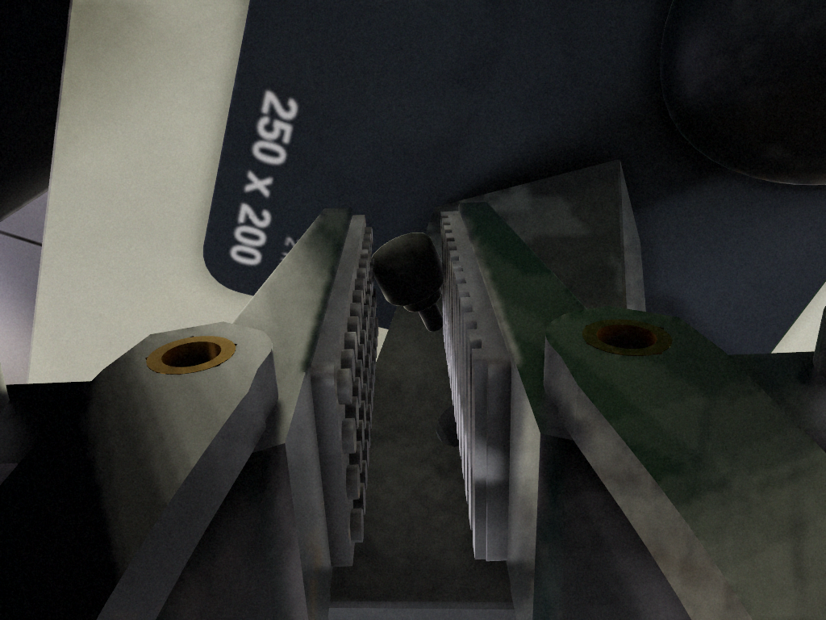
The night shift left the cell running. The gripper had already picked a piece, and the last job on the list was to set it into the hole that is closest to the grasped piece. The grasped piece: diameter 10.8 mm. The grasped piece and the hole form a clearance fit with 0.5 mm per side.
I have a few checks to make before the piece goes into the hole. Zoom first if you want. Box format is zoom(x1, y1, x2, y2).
zoom(310, 200, 660, 550)
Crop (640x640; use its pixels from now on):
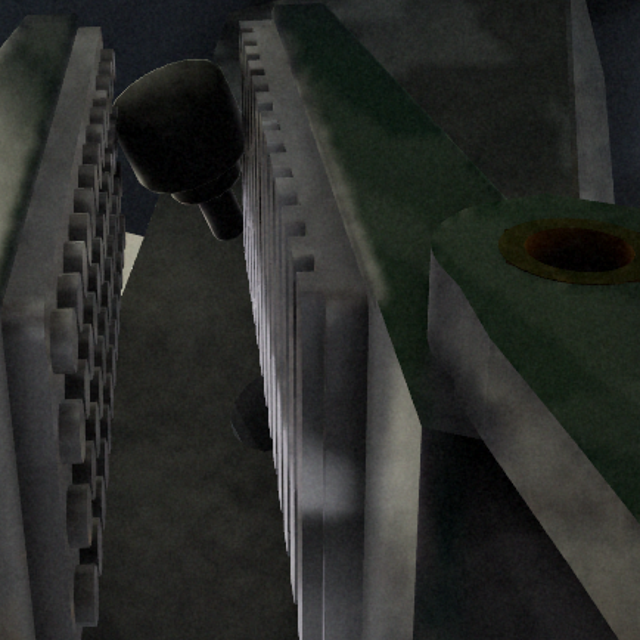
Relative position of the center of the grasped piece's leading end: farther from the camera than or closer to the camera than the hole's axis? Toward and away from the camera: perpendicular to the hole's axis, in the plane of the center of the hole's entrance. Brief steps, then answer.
Leading end at (231, 230), hole at (285, 405)
Gap along the axis ≈ 19.7 mm
Pushed straight in, it lands at (301, 375)
Its miss has a component of 19.2 px farther from the camera
Scale that way ≈ 6.65 px/mm
Offset = 19.2 / 6.65 = 2.9 mm
=> farther
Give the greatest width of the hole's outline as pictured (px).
117 px
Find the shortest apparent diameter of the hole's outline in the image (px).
80 px
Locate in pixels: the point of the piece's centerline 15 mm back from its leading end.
(168, 102)
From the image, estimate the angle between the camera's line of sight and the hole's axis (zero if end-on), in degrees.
48 degrees
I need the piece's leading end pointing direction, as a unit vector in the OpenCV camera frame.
[0.39, 0.76, 0.53]
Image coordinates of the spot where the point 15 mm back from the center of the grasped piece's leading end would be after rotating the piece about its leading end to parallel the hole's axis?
(169, 101)
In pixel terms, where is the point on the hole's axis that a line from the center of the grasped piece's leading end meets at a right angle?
(212, 259)
